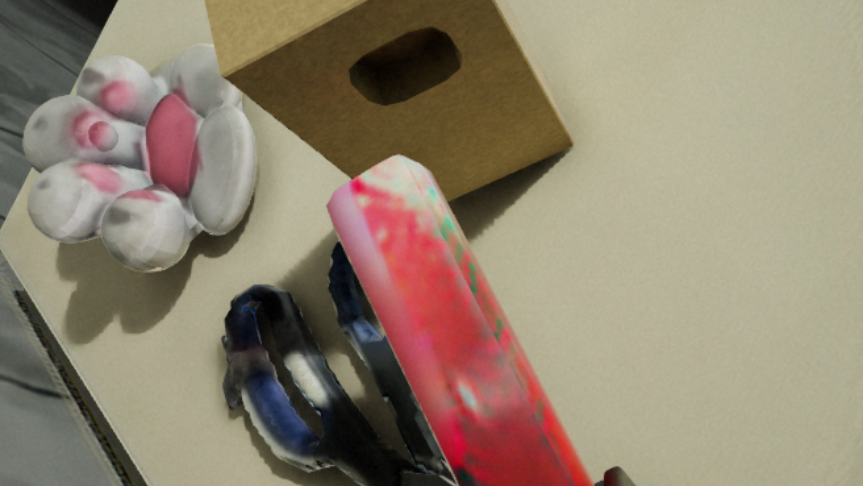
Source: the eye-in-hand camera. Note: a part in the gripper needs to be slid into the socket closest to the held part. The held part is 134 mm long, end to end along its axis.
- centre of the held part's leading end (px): (371, 176)
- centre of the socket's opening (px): (406, 68)
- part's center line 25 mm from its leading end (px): (424, 282)
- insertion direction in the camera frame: [-0.25, -0.88, 0.39]
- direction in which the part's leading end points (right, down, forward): [-0.43, -0.87, 0.25]
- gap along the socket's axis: 21 mm
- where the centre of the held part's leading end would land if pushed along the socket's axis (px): (347, 93)
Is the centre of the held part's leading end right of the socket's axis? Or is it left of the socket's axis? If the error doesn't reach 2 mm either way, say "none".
left
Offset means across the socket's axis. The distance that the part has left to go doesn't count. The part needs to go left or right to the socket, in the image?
Right
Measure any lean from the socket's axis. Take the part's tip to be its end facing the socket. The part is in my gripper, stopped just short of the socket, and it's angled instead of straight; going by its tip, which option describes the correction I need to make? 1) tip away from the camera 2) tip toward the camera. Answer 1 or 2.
1
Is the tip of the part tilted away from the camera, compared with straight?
No
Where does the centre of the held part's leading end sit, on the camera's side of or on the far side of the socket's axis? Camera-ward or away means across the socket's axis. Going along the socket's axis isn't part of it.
far side
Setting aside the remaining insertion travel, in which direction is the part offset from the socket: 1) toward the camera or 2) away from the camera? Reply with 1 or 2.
2
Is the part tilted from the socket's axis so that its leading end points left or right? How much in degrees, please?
10 deg left
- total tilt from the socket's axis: 13 deg
